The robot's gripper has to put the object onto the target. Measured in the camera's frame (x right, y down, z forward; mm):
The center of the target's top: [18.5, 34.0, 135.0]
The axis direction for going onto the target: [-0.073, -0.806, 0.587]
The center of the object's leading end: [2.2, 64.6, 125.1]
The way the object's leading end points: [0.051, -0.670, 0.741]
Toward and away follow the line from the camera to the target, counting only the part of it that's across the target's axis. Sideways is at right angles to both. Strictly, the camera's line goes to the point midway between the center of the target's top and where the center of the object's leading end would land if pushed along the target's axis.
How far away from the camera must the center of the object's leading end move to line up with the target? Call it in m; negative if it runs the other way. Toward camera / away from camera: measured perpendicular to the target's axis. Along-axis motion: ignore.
-0.0082

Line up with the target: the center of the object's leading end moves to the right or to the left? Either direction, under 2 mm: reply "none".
right

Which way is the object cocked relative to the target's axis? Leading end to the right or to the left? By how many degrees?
right, 6°

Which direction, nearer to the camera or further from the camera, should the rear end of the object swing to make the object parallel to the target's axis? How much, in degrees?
further, 12°
